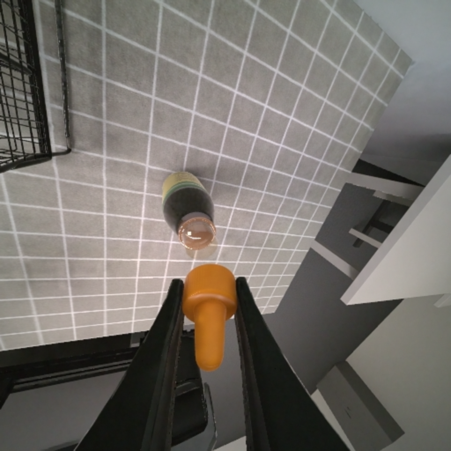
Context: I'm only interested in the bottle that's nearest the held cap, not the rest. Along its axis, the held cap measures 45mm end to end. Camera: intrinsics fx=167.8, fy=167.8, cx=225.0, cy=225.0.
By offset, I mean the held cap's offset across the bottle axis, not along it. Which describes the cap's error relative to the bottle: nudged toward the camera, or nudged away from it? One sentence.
It's nudged away from the camera.

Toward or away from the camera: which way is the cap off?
Away from the camera

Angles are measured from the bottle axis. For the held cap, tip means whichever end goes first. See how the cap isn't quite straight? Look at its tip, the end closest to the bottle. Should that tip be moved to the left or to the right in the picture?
Left

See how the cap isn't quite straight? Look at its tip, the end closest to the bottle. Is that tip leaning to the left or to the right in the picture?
Right

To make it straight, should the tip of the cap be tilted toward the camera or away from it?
The tip should be tilted 4° toward the camera.

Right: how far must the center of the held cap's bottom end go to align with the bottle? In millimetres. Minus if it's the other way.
2.3

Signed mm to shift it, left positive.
-2.3 mm
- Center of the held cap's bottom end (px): (210, 282)
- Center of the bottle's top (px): (198, 236)
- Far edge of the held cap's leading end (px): (215, 299)
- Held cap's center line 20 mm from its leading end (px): (210, 312)
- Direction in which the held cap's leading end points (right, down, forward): [-0.07, -0.47, 0.88]
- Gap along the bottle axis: 43.8 mm
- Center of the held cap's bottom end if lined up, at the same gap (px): (211, 273)
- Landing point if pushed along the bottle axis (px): (198, 244)
